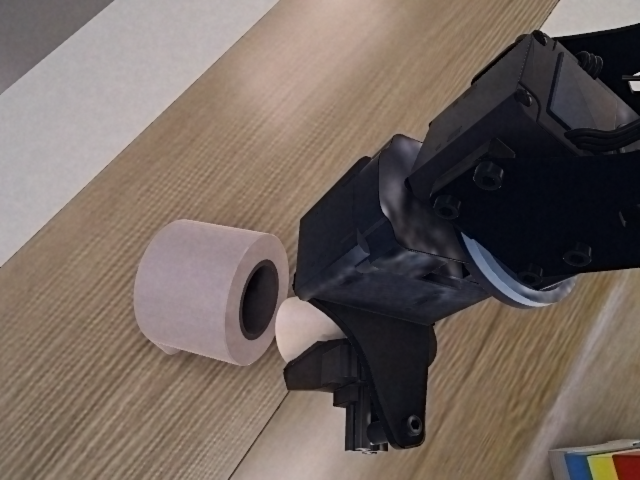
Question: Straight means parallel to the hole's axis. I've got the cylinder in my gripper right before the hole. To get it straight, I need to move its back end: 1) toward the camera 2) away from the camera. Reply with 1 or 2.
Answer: 2
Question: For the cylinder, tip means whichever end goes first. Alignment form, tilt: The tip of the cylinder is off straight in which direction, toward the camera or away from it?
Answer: The tip is off straight by 12° away from the camera.
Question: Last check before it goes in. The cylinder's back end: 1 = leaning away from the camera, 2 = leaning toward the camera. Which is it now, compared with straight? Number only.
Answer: 2
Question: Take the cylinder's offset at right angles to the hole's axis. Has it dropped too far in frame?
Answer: Yes
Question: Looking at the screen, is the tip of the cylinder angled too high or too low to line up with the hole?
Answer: Too low
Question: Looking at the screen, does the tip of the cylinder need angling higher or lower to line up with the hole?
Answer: Higher
